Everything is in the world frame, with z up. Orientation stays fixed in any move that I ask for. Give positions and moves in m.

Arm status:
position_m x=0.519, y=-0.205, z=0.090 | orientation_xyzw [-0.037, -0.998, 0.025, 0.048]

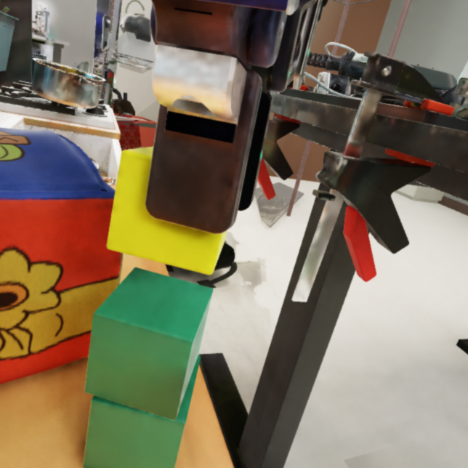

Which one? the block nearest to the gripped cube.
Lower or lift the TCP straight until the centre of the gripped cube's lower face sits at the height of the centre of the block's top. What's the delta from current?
x=0.000, y=0.000, z=-0.018
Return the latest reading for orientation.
[-0.037, -0.998, 0.025, 0.048]
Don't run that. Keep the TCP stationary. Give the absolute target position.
x=0.519, y=-0.205, z=0.090
